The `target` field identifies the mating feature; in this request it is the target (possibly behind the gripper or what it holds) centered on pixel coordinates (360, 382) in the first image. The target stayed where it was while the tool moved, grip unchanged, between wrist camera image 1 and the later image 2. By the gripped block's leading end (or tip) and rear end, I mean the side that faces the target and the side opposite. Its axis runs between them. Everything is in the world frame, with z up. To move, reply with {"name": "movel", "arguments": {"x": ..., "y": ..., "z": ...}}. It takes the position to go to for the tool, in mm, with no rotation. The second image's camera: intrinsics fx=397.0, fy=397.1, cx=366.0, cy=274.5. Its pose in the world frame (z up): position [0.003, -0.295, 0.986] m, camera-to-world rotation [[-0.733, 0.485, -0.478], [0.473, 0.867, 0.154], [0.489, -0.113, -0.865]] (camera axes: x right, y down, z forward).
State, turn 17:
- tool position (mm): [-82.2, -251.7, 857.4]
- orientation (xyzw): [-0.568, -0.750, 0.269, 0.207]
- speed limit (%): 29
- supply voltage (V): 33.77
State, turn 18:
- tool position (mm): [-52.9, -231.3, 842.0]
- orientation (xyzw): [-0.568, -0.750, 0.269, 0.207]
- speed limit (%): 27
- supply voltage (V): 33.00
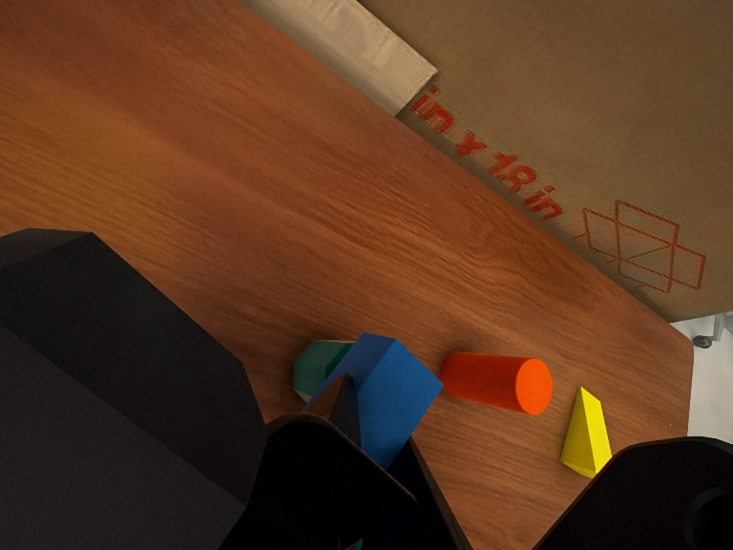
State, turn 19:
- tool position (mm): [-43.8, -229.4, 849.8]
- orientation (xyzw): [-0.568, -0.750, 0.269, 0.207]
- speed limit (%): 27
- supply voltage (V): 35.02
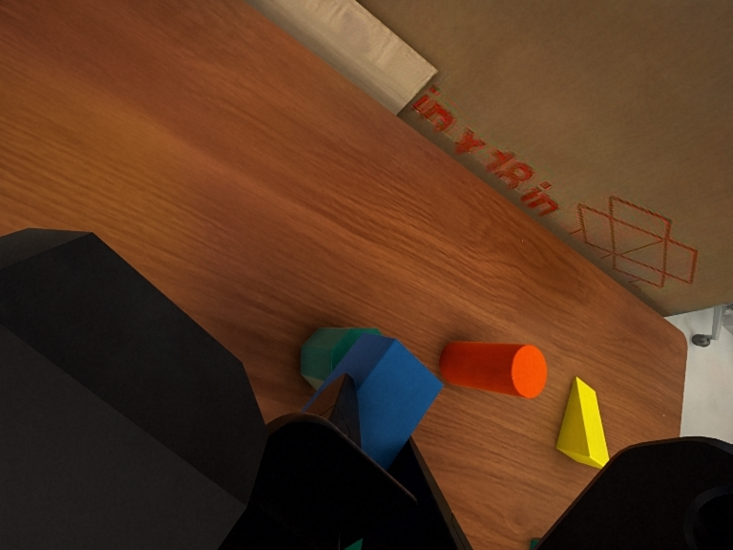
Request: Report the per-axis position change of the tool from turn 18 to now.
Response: [9.1, 1.9, 7.8]
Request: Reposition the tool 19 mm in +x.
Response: {"name": "movel", "arguments": {"x": -24.8, "y": -229.4, "z": 849.8}}
